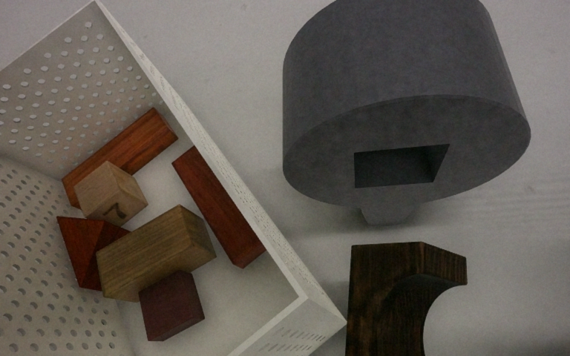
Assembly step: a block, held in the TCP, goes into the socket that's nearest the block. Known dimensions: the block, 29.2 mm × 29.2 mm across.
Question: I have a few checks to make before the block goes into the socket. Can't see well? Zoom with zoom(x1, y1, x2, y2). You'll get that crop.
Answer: zoom(240, 26, 570, 356)
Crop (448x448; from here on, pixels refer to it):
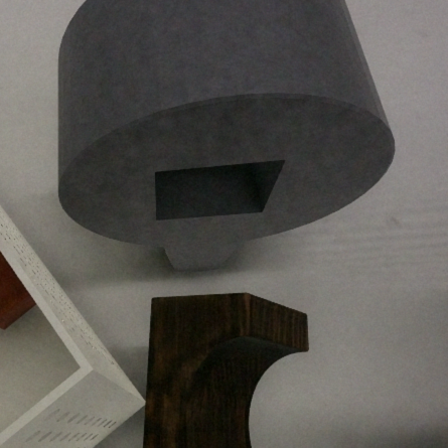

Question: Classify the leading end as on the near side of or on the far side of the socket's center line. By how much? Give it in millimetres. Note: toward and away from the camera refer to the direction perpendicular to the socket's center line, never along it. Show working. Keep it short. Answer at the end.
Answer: Leading end at [227, 304], socket at [213, 193]
Gap along the axis ≈ 29.3 mm
Pushed straight in, it lands at [212, 207]
Its miss has a component of 13.0 px to the far side
Scale that way ≈ 1.44 px/mm
Offset = 13.0 / 1.44 = 9.0 mm
Final answer: 9.0 mm to the far side

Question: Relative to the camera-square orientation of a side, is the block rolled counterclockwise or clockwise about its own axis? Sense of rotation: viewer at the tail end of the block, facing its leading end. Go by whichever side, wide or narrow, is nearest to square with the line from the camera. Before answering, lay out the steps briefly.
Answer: Across its leading end, its midline runs from [183, 306] to [280, 303]
Square to the camera, that would run from [172, 301] to [286, 309]
So it's rolled about 33° counterclockwise
Final answer: Counterclockwise

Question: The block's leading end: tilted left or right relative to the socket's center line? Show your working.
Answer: Leading end at [227, 304]
30 mm back along its center line: [226, 425]
If it were straight, that would be at [246, 426]
The difference has a component of 19.2 px left
At about 4.25 px/mm, that's 19.2 / 4.25 = 4.5 mm
Its tail end leans asin(4.5 / 30) = 9° that way, so its leading end points right
Final answer: Right

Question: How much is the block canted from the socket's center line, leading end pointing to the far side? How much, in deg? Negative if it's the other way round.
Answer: -3
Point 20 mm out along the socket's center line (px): [223, 261]
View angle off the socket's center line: 65°
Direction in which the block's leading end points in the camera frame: [0.12, -0.94, 0.33]
